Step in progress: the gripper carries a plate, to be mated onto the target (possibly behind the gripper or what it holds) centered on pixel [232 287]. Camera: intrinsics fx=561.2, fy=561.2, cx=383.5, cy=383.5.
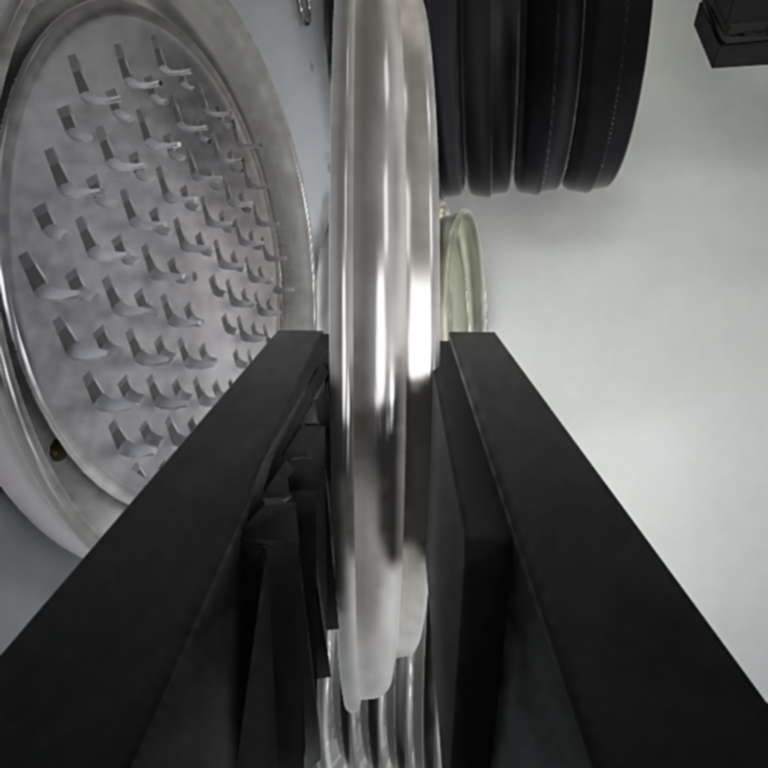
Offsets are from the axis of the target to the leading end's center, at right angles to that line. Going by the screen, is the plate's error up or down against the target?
The error is down on the screen.
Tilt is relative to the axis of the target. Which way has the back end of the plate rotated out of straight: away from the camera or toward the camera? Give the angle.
Away from the camera, 12°
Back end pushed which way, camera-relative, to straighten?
Toward the camera.
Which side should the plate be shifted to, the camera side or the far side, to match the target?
The far side, 7.7 mm.
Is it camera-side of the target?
Yes.
